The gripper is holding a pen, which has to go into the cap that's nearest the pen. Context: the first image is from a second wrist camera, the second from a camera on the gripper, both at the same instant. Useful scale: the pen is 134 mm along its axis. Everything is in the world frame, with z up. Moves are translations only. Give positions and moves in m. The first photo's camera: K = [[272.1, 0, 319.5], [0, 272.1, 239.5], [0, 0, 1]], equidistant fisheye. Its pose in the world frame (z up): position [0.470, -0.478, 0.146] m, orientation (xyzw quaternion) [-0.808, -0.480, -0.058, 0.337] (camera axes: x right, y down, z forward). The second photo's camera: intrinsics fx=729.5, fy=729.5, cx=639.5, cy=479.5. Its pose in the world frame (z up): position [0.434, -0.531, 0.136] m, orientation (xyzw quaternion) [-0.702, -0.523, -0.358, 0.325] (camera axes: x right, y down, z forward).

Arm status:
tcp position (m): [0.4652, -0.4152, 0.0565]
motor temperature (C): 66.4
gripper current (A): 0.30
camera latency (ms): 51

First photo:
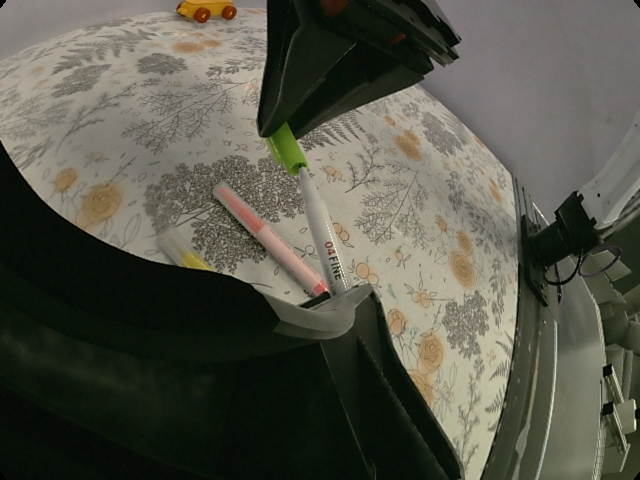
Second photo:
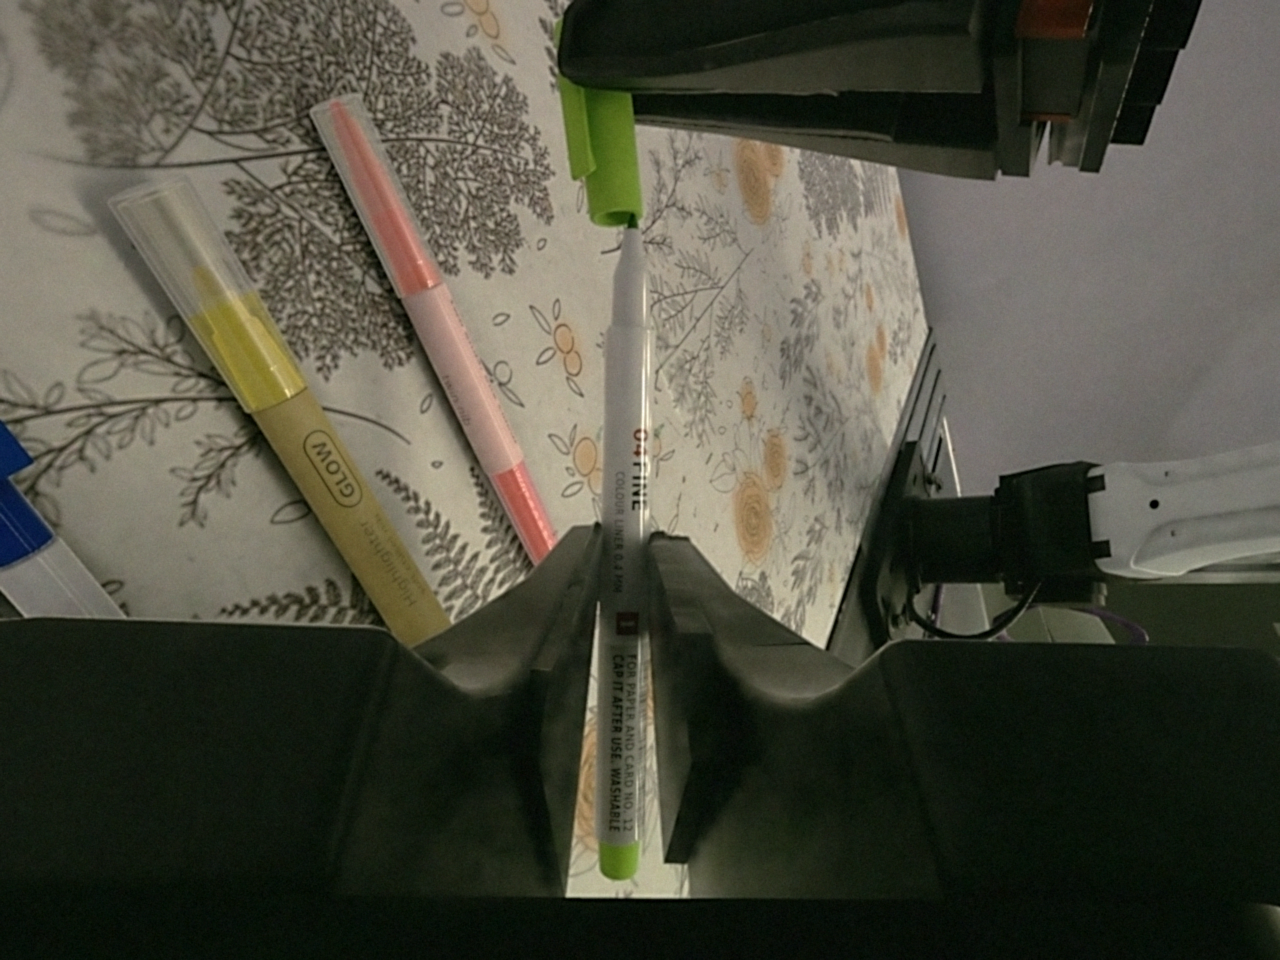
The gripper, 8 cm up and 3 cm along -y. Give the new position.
[0.4652, -0.4452, 0.1365]
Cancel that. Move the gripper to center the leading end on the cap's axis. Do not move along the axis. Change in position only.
[0.0001, 0.0009, -0.0045]
